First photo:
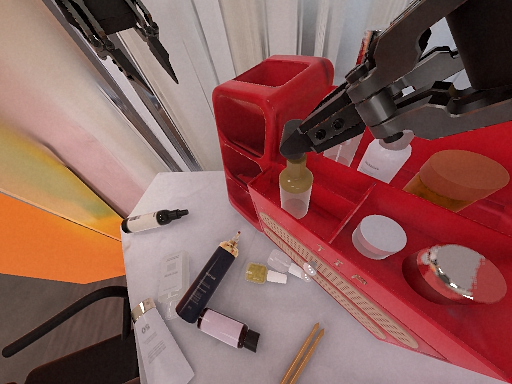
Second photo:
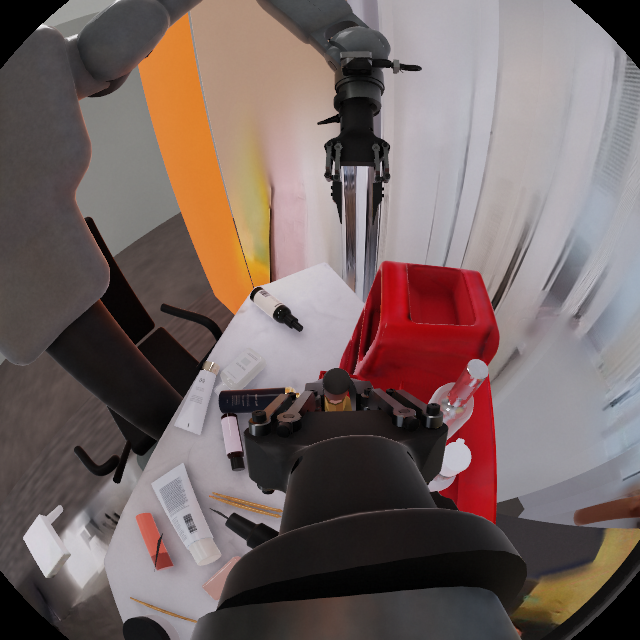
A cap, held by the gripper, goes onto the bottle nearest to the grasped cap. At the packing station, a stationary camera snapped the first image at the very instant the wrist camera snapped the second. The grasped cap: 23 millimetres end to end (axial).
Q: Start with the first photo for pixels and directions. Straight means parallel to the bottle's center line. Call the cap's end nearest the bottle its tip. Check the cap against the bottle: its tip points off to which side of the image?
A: Left
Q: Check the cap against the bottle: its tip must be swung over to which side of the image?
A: Right
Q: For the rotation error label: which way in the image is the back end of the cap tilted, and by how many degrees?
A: Right, 13.0°
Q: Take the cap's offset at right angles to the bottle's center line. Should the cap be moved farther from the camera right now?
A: No
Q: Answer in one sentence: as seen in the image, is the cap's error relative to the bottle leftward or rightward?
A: Its error is leftward.
